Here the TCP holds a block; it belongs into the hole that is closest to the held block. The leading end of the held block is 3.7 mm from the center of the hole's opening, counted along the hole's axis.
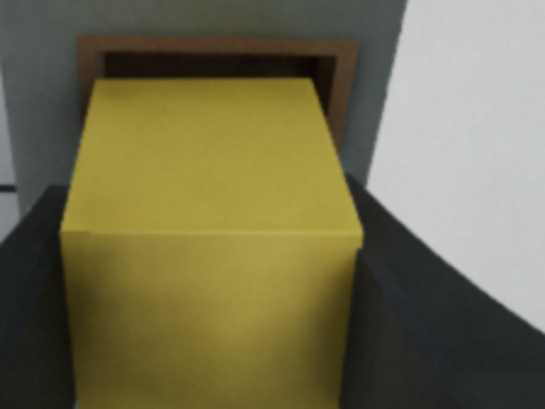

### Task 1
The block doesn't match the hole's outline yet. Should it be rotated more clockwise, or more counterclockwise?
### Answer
It should be rotated more clockwise.
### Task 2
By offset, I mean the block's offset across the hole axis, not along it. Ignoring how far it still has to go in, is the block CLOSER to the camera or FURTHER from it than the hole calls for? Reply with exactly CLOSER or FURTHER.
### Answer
FURTHER
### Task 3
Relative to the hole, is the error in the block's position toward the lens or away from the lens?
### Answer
Away from the lens
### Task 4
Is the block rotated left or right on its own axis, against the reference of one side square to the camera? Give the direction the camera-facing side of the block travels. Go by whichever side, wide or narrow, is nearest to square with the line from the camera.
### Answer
Right
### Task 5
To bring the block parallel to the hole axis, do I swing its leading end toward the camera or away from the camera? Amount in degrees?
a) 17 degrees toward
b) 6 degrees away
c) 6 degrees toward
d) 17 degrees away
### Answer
c
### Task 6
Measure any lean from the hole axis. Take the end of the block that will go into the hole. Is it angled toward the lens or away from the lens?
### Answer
Away from the lens
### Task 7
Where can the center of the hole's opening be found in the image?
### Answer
[210, 145]
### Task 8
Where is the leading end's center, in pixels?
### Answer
[202, 167]
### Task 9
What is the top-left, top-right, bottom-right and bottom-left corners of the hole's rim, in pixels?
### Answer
[95, 50], [337, 55], [308, 226], [103, 222]
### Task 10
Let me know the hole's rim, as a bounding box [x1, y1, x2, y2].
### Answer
[95, 50, 337, 226]
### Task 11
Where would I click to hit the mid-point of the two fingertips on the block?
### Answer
[204, 213]
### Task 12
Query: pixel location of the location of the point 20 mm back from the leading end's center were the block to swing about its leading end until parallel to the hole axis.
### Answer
[205, 250]
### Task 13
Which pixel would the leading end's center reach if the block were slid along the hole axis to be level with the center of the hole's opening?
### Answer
[201, 154]
